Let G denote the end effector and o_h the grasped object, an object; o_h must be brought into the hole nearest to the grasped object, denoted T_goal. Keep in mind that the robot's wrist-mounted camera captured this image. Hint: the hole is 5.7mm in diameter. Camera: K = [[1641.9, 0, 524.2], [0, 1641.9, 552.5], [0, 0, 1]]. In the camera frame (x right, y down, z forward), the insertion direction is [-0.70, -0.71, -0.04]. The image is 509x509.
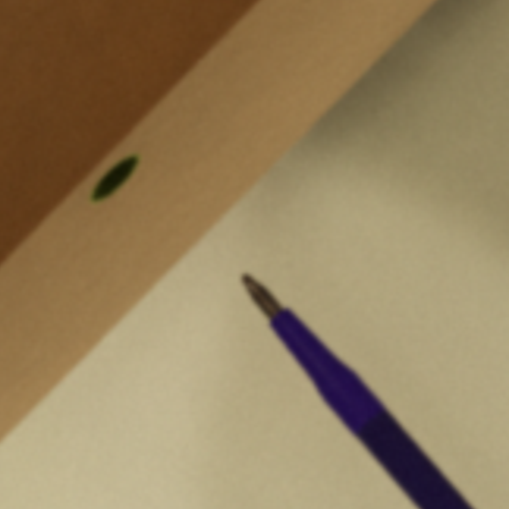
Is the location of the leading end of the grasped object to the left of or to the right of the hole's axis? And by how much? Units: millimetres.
right, 2.2 mm
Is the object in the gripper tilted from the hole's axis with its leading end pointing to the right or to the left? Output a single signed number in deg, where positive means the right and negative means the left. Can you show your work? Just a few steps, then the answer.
Leading end at (243, 276)
20 mm back along its center line: (375, 427)
If it were straight, that would be at (388, 422)
The difference has a component of 12.8 px to the left
At about 10.28 px/mm, that's 12.8 / 10.28 = 1.2 mm
Its back end leans asin(1.2 / 20) = 3° that way, so its leading end points to the right
Final answer: 3
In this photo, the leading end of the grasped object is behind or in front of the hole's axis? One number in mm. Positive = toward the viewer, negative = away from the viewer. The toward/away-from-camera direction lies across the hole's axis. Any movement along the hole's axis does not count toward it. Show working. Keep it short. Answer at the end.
Leading end at (243, 276), hole at (115, 178)
Gap along the axis ≈ 13.2 mm
Pushed straight in, it lands at (147, 178)
Its miss has a component of 22.8 px away from the viewer
Scale that way ≈ 3.07 px/mm
Offset = 22.8 / 3.07 = 7.4 mm
Final answer: -7.4
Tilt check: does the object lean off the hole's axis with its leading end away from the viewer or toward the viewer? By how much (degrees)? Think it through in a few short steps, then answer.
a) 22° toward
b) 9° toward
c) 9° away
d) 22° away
If it were straight, the object would be seen about 79° from end-on
It's seen about 70° from end-on
Its back end leans 79 - 70 = 9° toward the viewer, so its leading end points away from the viewer
Final answer: c
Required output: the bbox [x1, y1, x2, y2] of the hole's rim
[91, 155, 137, 200]
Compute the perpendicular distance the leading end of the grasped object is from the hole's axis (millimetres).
7.7 mm
